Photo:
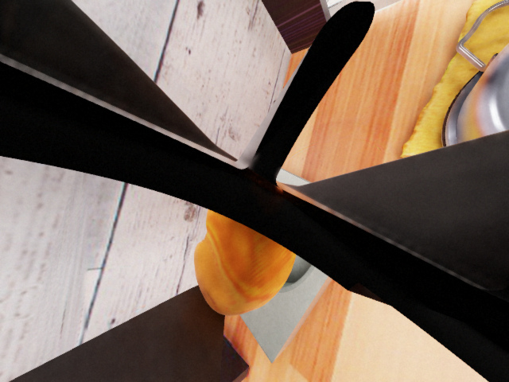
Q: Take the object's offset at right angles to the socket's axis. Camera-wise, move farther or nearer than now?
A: Farther
